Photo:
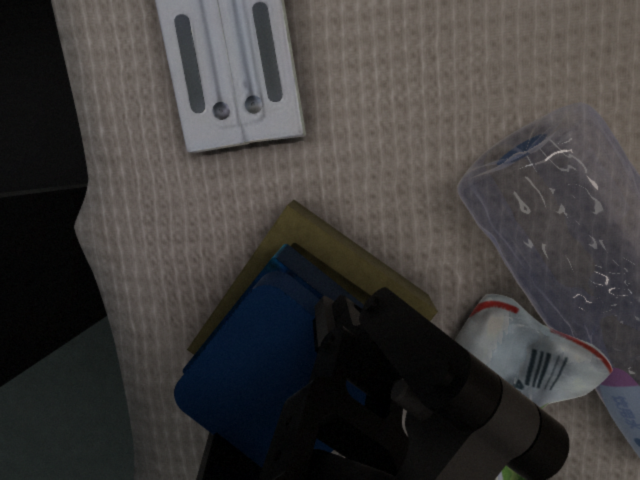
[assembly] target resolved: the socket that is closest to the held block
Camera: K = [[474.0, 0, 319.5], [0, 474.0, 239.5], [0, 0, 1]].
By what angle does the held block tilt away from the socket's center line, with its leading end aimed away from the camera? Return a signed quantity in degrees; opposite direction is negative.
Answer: 1
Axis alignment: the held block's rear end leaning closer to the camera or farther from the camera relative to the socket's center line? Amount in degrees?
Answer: Closer, 1°
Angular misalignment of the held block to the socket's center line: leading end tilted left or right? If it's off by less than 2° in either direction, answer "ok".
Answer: ok
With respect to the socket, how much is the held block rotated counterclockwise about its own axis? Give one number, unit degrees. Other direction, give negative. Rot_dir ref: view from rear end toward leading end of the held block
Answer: -3
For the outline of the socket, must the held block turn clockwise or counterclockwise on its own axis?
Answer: Counterclockwise
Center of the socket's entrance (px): (310, 330)
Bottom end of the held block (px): (296, 334)
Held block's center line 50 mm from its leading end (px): (281, 379)
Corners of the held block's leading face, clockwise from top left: (285, 242), (390, 326), (307, 420), (206, 341)
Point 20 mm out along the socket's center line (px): (306, 346)
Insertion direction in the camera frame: [0.06, -0.18, 0.98]
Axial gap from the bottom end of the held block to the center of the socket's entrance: 9 mm
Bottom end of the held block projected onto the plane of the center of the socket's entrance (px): (298, 327)
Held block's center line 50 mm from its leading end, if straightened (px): (282, 382)
